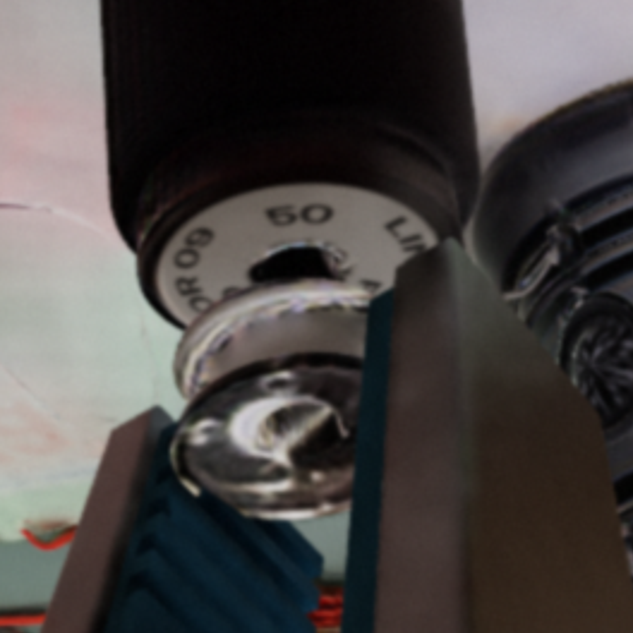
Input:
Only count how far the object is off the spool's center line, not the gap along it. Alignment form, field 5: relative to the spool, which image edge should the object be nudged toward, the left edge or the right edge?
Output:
Right edge

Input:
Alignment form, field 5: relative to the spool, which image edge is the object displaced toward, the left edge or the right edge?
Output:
Left edge

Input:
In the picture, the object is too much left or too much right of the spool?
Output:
Too much left

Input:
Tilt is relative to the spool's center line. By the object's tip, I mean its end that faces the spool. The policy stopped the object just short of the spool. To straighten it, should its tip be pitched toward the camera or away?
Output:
Its tip should be pitched toward the camera.

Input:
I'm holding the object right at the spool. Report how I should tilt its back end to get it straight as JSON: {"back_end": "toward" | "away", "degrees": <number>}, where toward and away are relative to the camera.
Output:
{"back_end": "away", "degrees": 8}

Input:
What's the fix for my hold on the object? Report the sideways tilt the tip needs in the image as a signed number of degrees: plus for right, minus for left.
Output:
3°

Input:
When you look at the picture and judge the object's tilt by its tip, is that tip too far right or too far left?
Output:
The tip is too far left.

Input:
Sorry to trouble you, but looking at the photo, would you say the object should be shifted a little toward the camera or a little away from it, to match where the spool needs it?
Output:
away

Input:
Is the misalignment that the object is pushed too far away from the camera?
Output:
No
